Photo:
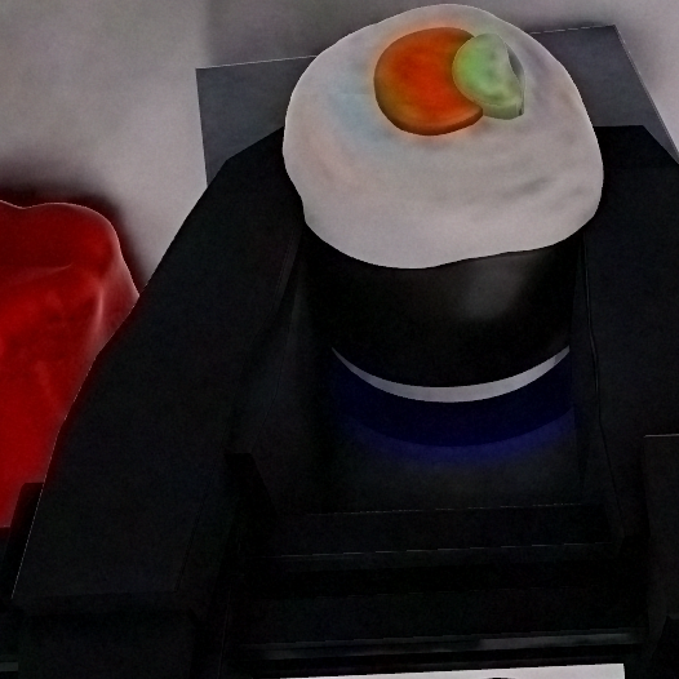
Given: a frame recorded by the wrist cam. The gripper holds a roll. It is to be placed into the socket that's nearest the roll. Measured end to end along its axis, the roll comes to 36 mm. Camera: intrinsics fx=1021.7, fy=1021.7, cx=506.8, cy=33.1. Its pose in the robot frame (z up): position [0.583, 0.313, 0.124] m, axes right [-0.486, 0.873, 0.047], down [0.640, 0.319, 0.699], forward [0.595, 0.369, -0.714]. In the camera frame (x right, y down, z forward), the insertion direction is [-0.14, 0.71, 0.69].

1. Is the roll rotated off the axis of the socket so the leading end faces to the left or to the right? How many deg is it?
right, 8°

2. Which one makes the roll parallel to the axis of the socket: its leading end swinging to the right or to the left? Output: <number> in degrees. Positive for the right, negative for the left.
-8

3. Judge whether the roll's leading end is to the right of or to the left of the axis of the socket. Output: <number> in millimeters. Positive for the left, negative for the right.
1

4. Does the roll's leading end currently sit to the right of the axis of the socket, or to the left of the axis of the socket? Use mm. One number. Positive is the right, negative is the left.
-1
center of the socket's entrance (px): (453, 311)
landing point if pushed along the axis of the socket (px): (451, 297)

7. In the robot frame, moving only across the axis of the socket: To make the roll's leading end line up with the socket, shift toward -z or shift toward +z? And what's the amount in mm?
+z, 2 mm
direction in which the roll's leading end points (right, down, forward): [-0.01, 0.74, 0.67]

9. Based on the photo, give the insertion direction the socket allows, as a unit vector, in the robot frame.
[0.93, 0.36, 0.00]

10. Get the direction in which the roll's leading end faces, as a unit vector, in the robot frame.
[0.88, 0.48, 0.04]
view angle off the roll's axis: 34°
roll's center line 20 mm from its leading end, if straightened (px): (471, 190)

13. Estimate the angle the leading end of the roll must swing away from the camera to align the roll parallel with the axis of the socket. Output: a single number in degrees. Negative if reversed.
1

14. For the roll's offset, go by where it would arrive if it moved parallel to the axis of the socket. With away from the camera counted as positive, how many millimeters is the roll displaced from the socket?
2 mm

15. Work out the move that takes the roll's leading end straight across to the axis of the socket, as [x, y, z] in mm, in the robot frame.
[-0.1, 0.2, 2.0]
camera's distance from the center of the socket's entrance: 13.4 cm
